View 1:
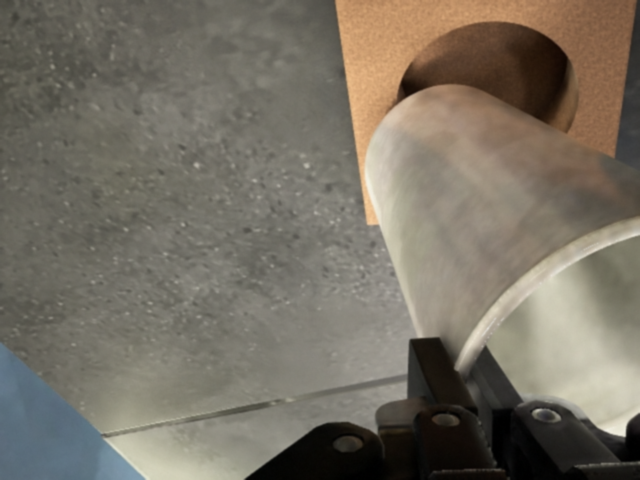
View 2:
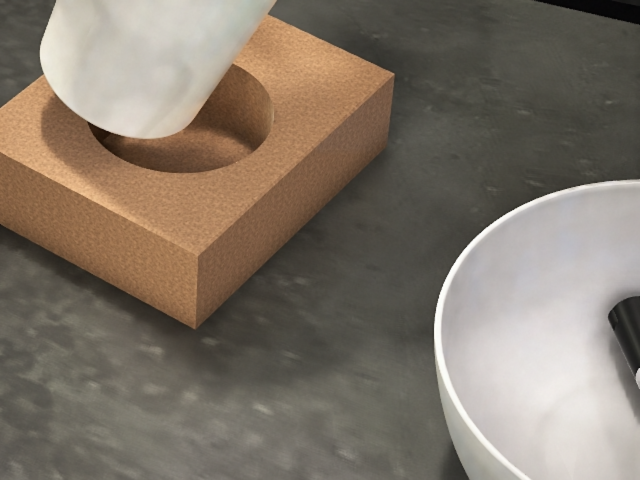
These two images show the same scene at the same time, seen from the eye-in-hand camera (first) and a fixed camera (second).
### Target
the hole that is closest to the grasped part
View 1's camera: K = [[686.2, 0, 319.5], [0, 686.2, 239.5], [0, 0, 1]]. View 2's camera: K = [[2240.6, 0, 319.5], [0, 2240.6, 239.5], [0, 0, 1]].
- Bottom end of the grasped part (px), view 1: (440, 160)
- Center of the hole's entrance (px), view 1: (485, 106)
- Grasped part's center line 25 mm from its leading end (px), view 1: (460, 183)
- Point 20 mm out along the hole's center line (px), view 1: (487, 132)
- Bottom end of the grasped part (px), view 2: (118, 79)
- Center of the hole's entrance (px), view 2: (180, 110)
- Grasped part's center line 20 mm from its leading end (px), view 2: (137, 42)
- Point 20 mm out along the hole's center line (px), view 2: (181, 70)
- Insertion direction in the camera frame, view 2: [-0.06, 0.73, 0.68]
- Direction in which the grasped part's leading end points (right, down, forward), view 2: [-0.42, 0.64, 0.64]
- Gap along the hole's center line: 15.8 mm
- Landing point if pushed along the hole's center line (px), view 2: (118, 110)
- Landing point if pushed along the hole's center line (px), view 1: (440, 139)
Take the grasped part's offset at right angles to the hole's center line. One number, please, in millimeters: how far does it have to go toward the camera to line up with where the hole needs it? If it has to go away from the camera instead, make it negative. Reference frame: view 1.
+14.6 mm
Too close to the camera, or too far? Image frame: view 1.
Too far.
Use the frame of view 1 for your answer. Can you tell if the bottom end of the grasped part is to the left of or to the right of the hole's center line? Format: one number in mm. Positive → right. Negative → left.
-19.2
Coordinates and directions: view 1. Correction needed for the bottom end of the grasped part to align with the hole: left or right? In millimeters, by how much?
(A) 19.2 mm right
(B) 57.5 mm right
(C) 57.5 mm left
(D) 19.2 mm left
A
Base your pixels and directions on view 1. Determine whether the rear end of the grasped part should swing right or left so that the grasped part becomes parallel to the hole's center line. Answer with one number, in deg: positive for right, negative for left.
-18.5
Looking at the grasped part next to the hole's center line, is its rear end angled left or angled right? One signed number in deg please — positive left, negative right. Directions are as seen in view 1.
-18.5
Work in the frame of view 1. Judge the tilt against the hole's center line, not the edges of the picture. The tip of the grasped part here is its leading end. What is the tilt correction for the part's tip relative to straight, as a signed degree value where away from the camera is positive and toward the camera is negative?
-10.5°
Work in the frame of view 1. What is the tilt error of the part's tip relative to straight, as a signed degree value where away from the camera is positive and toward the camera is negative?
+10.5°
